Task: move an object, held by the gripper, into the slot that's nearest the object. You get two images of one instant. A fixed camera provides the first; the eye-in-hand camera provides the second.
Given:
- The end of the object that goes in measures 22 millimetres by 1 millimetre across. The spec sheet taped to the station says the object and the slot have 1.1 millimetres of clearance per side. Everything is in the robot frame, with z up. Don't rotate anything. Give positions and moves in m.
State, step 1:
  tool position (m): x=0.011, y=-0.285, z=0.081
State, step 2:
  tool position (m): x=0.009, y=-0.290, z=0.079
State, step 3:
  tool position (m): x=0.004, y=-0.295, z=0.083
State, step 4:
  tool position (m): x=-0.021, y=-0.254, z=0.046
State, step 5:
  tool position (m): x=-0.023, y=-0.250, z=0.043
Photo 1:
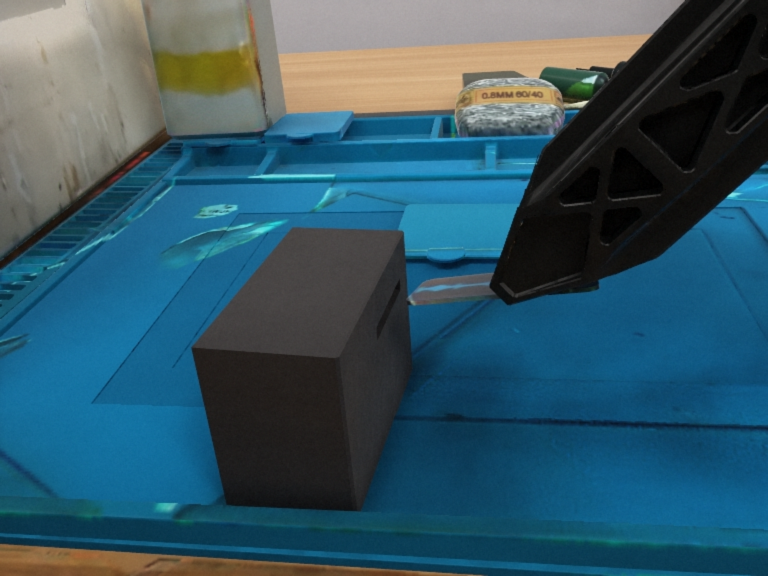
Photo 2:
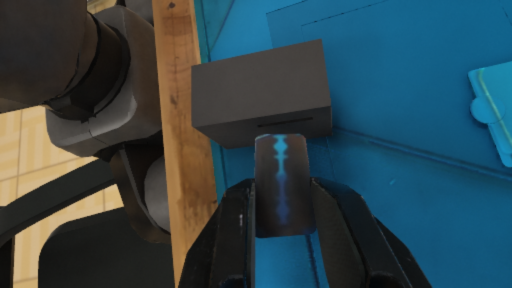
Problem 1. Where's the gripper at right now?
x=-0.023, y=-0.250, z=0.043
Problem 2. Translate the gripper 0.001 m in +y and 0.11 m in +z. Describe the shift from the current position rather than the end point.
x=0.000, y=0.001, z=0.110
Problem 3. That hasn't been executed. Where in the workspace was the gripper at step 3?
x=0.004, y=-0.295, z=0.083
